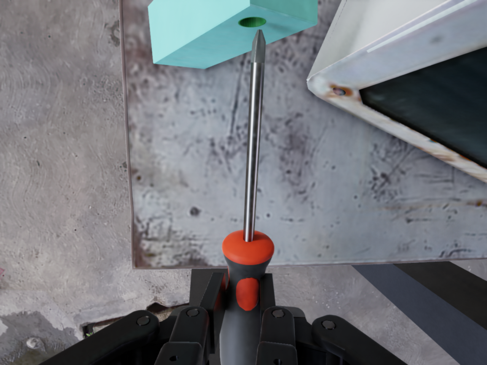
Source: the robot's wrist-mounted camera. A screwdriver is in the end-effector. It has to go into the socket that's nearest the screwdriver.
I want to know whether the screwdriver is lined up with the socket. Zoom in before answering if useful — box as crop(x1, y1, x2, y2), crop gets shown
crop(190, 0, 300, 110)
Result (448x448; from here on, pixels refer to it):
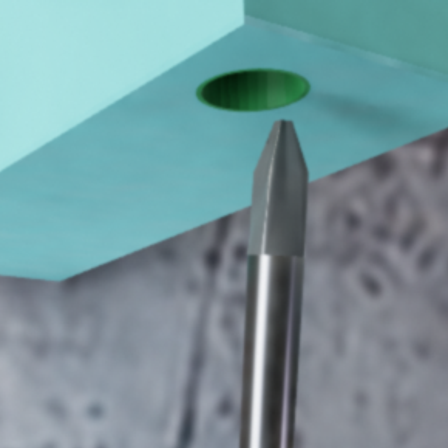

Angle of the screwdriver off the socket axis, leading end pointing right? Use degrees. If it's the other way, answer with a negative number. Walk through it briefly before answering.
Leading end at (283, 120)
20 mm back along its center line: (271, 340)
If it were straight, that would be at (289, 338)
The difference has a component of 17.2 px left
At about 9.86 px/mm, that's 17.2 / 9.86 = 1.7 mm
Its back end leans asin(1.7 / 20) = 5° that way, so its leading end points right
=> +5

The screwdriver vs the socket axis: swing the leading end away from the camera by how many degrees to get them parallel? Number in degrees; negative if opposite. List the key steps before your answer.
If it were straight, the screwdriver would be seen about 72° from end-on
It's seen about 83° from end-on
Its back end leans 83 - 72 = 11° away from the camera, so its leading end points toward the camera
=> +11

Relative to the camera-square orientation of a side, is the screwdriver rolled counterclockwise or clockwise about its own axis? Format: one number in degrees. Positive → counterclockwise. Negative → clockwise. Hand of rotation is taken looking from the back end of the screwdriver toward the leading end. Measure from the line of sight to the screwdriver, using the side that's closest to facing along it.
-24

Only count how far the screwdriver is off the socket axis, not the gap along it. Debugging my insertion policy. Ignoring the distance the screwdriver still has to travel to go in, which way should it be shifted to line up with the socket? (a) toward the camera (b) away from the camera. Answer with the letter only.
b

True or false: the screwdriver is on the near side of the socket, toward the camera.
True

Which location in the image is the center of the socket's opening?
(252, 91)

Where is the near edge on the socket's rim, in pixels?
(251, 70)

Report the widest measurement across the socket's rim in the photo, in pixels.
104 px

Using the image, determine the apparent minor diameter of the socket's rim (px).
39 px

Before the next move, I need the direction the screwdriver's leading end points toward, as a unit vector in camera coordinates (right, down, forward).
[0.04, -0.93, -0.38]

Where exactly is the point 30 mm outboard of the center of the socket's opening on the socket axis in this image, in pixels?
(262, 411)

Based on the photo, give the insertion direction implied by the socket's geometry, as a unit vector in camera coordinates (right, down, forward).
[-0.04, -0.98, -0.19]

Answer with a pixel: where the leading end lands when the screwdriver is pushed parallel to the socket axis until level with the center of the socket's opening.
(282, 83)

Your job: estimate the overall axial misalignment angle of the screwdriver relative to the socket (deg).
12 deg
